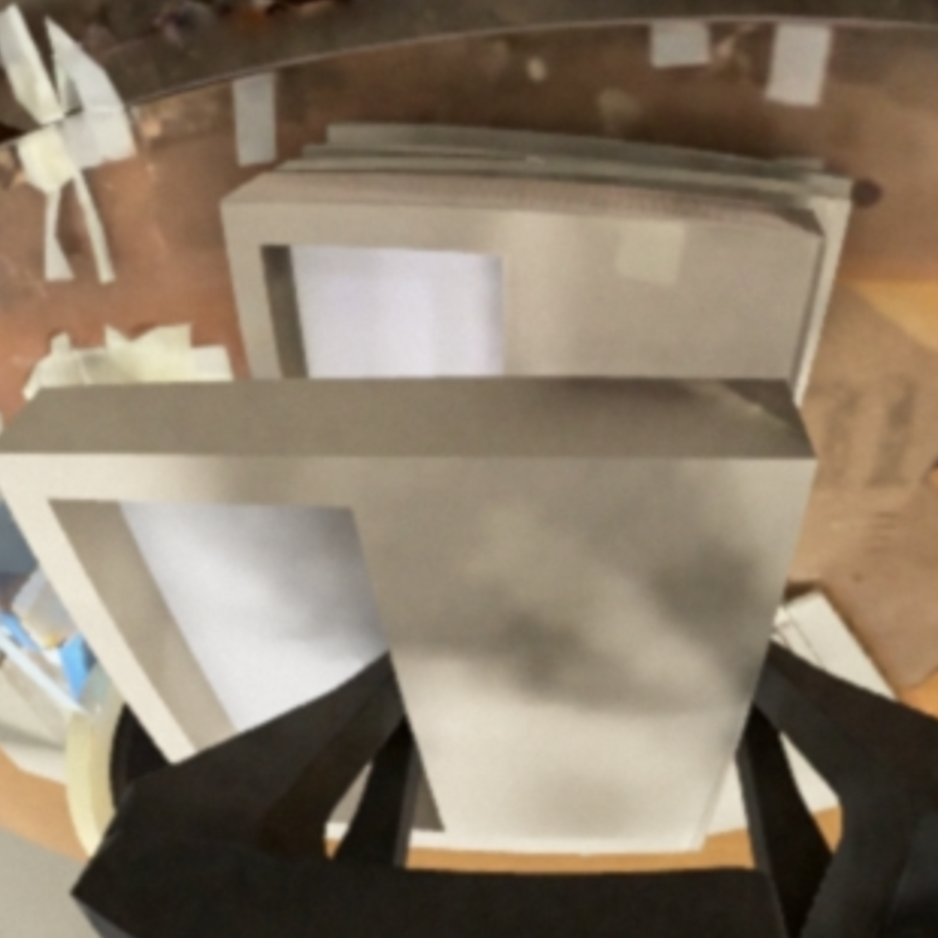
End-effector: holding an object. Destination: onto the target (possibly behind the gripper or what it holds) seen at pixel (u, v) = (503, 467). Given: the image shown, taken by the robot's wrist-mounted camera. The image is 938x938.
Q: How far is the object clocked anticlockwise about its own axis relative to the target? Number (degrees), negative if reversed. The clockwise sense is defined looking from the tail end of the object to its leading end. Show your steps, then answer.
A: Across its leading end, its midline runs from [150, 620] to [731, 641]
Matched to the target, that would run from [146, 612] to [729, 649]
So it's rolled about 2° anticlockwise
Answer: 2
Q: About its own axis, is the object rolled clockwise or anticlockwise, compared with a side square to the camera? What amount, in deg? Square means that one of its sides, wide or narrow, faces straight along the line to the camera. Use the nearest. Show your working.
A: Across its leading end, its midline runs from [150, 620] to [731, 641]
Square to the camera, that would run from [131, 569] to [710, 687]
So it's rolled about 15° anticlockwise
Answer: Anticlockwise, 15°
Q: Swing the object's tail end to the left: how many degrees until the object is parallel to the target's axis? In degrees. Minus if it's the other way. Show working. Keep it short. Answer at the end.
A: Leading end at [419, 639]
10 mm back along its center line: [411, 680]
If it were straight, that would be at [404, 679]
The difference has a component of 6.6 px to the right
At about 5.42 px/mm, that's 6.6 / 5.42 = 1.2 mm
Its tail end leans asin(1.2 / 10) = 7° that way, so its leading end points to the left
Answer: 7
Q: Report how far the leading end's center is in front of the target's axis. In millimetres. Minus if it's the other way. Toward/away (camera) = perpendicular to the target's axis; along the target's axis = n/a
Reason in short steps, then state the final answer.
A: Leading end at [419, 639], target at [503, 467]
Gap along the axis ≈ 41.9 mm
Pushed straight on, it lands at [468, 501]
Its miss has a component of 43.9 px away from the viewer
Scale that way ≈ 3.32 px/mm
Offset = 43.9 / 3.32 = 13.2 mm
Answer: -13.2
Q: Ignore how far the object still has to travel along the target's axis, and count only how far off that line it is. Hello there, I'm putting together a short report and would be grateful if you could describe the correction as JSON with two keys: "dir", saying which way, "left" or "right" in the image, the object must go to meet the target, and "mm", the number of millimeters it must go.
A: {"dir": "right", "mm": 4.7}
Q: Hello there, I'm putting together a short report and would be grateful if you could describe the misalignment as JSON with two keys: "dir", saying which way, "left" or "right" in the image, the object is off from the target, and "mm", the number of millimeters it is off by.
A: {"dir": "left", "mm": 4.7}
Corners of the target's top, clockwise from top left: [217, 198], [830, 239], [724, 665], [306, 606]
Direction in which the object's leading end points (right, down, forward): [0.01, -0.61, 0.79]
